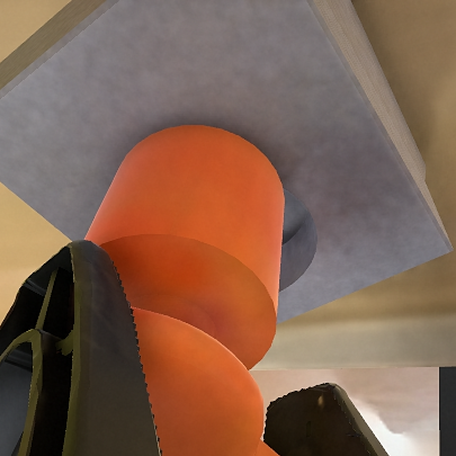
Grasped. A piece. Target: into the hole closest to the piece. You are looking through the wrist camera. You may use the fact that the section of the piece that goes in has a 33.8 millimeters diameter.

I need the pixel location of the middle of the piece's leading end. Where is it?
(198, 204)

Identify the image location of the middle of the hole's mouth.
(229, 247)

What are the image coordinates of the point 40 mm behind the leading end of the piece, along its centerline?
(167, 365)

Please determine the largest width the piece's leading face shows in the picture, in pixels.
171 px

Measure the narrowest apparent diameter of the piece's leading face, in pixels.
143 px

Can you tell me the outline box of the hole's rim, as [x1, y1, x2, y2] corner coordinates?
[141, 175, 317, 304]

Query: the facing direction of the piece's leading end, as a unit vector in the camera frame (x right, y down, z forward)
[0.08, -0.64, 0.76]

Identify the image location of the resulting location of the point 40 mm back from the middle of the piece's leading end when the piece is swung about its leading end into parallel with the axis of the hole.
(186, 381)

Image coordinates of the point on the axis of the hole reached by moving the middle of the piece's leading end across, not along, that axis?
(229, 255)

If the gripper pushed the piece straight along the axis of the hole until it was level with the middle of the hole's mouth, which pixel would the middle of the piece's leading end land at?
(199, 197)

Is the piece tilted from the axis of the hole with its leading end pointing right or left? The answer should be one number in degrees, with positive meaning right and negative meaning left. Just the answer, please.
3.9

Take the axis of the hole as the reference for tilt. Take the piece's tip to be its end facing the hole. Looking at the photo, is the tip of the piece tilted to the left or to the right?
To the right.

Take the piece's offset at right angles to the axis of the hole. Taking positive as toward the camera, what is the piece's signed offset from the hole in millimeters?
+13 mm

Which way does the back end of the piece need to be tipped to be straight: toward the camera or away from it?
The back end needs to be tipped away from the camera.
